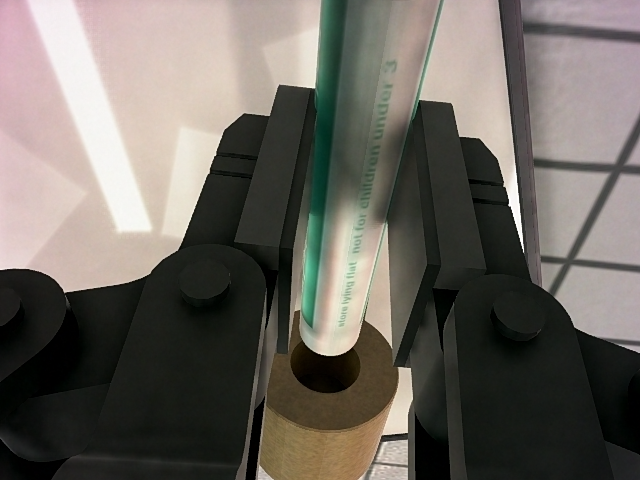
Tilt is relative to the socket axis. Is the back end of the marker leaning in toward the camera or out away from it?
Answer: toward
